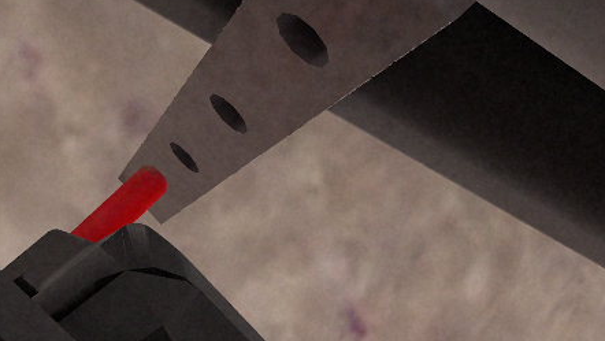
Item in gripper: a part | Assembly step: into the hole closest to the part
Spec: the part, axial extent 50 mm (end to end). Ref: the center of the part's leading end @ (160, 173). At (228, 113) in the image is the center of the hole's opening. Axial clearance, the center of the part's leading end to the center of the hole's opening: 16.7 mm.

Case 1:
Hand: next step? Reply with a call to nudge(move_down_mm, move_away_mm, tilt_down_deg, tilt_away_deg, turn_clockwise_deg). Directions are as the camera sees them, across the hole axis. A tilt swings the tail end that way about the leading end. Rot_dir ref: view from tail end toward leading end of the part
nudge(0.4, 2.1, 0, 1, 0)
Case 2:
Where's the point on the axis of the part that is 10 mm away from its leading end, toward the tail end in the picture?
(118, 212)
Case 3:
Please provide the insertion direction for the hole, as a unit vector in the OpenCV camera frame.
[0.73, -0.67, 0.13]
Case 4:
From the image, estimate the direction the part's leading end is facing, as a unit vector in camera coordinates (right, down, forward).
[0.73, -0.67, 0.15]
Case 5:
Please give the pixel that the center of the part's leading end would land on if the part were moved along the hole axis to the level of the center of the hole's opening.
(229, 109)
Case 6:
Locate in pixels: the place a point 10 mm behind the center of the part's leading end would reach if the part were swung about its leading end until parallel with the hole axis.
(118, 212)
